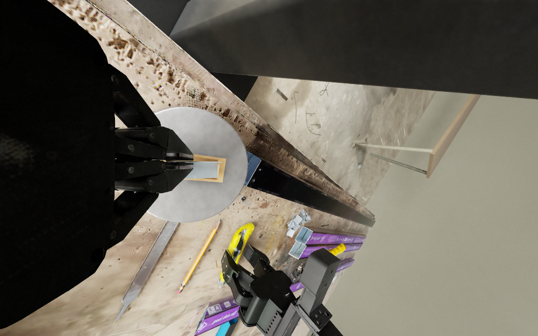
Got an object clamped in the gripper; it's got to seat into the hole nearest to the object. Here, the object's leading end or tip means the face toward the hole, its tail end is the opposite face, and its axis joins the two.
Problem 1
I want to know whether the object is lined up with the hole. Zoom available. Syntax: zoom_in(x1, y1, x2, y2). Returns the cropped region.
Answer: zoom_in(140, 110, 240, 210)
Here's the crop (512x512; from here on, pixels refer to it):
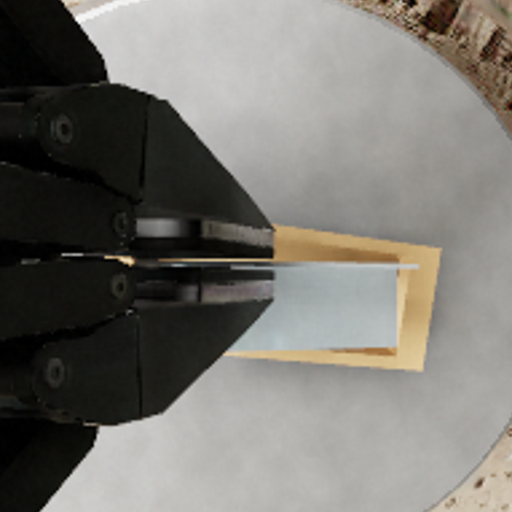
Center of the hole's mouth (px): [276, 292]
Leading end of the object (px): [274, 306]
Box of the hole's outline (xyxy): [122, 218, 411, 357]
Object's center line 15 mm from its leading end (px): [285, 309]
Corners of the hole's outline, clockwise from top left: [137, 218], [411, 256], [396, 357], [122, 333]
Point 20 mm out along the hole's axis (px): [285, 307]
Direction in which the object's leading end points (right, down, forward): [-0.50, -0.03, 0.86]

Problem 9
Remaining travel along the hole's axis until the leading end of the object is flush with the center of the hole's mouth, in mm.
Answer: Unclear from nearly end-on: about 5 to 26 mm. A look from the side would help.
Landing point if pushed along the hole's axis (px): [269, 298]

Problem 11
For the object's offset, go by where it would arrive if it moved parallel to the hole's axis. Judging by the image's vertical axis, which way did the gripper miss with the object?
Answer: Down

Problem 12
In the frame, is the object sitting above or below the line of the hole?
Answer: Below

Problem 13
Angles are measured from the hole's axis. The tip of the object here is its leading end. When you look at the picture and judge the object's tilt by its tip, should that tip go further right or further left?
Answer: The tip should go further right.

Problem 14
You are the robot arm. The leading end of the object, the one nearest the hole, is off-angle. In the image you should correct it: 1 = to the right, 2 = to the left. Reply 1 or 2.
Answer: 1

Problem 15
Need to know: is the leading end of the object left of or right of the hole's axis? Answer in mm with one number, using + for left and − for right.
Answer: 1.3

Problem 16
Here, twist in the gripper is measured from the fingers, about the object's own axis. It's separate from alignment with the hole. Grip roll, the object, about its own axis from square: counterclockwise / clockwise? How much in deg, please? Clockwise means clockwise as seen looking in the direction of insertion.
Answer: Counterclockwise, 1°

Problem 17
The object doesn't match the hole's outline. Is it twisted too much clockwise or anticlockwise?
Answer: anticlockwise

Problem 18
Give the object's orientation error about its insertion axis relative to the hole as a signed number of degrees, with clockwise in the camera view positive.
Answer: -7°

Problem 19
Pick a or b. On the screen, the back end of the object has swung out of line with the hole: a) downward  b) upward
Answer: b
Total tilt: 7°
